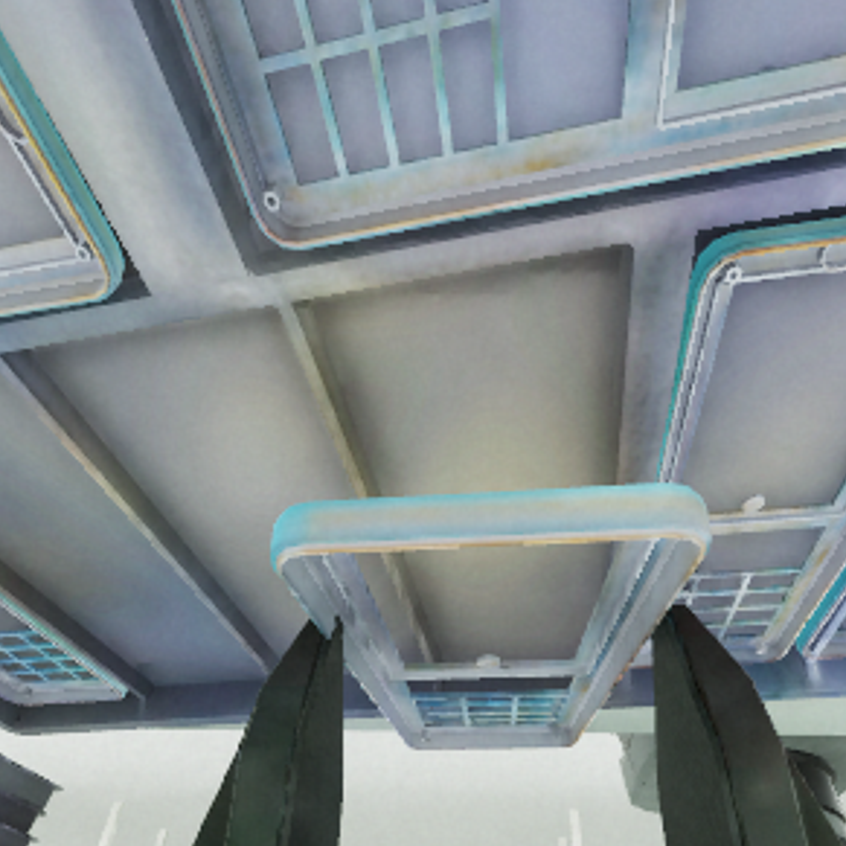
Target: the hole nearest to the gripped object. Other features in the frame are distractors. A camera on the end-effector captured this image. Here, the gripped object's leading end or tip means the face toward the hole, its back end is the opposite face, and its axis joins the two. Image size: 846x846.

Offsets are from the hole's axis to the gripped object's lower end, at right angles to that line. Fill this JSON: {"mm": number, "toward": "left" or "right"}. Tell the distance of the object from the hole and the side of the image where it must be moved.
{"mm": 3.2, "toward": "right"}

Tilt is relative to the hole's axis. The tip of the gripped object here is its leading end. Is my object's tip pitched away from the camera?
No.

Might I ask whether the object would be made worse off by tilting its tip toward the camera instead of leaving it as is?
Yes

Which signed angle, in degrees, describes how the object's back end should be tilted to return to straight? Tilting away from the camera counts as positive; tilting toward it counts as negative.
-13°

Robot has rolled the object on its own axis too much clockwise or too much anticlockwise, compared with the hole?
clockwise

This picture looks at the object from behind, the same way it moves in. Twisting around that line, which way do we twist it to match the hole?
Counterclockwise.

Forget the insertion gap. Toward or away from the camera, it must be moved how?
Away from the camera
